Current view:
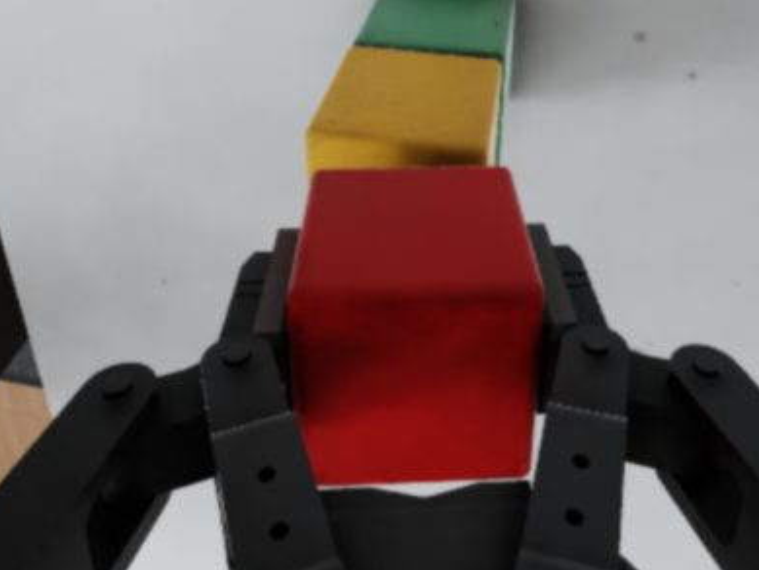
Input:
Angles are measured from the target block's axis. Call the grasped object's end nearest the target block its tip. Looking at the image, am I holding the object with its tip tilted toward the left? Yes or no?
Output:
Yes

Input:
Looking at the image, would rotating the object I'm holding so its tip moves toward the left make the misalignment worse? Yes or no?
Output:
Yes

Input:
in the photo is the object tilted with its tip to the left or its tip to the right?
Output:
left

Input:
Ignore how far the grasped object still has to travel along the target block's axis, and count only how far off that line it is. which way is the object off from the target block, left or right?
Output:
right

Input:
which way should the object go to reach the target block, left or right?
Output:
left

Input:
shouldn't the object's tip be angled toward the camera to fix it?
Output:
yes

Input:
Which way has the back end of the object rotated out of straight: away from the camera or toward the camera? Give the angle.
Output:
Toward the camera, 12°

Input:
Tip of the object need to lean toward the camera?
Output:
Yes

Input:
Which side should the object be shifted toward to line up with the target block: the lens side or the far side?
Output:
the far side

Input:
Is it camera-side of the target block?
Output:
Yes.

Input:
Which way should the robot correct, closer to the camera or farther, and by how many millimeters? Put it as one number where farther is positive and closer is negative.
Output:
+4.4 mm
